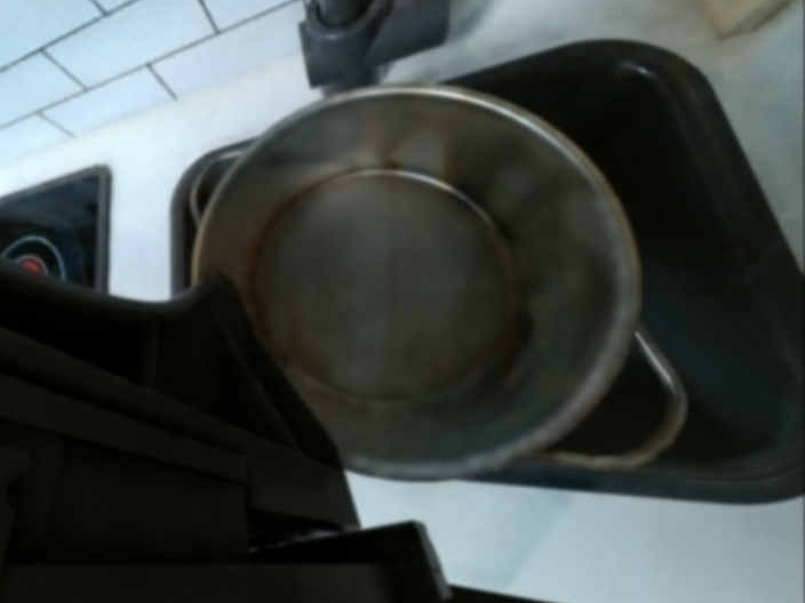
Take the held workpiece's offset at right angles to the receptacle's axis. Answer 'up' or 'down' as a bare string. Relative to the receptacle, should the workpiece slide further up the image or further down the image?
up

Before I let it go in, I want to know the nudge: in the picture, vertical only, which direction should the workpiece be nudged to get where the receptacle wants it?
Up

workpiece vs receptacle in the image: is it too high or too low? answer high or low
low

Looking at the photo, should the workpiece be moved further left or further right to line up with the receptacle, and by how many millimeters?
Further right, 9.0 mm

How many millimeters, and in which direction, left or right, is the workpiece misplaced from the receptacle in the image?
9.0 mm, left

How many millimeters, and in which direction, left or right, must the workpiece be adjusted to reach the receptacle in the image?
9.0 mm, right
